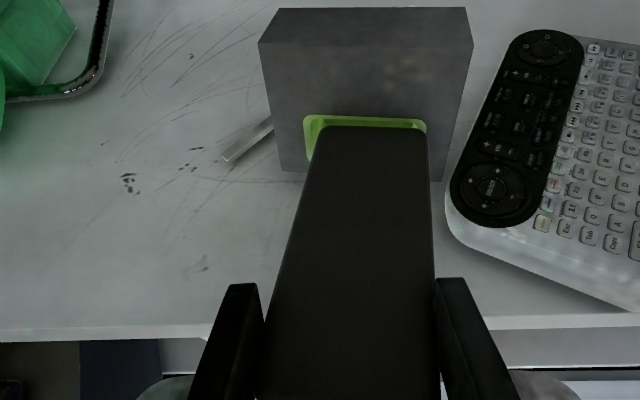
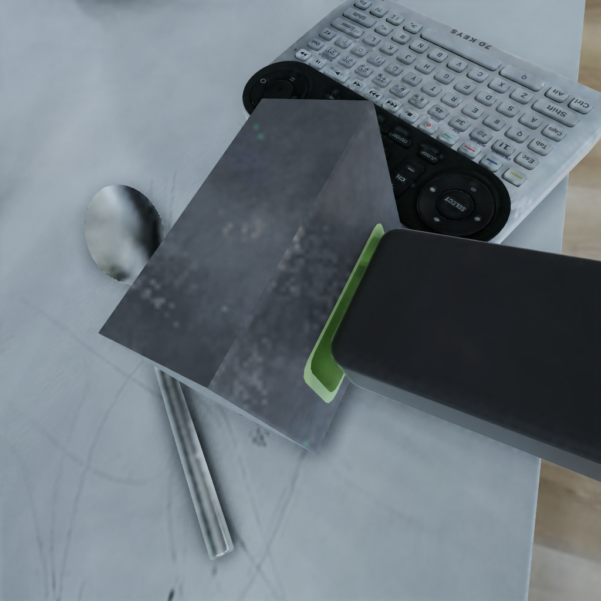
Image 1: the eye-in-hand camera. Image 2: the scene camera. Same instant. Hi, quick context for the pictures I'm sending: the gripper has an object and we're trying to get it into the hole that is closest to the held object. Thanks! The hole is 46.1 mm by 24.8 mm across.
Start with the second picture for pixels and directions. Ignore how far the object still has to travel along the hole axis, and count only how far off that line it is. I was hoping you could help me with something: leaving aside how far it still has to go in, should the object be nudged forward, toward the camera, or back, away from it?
forward
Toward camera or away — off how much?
1.7 mm away from the camera.
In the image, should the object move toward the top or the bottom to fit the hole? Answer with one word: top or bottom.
bottom
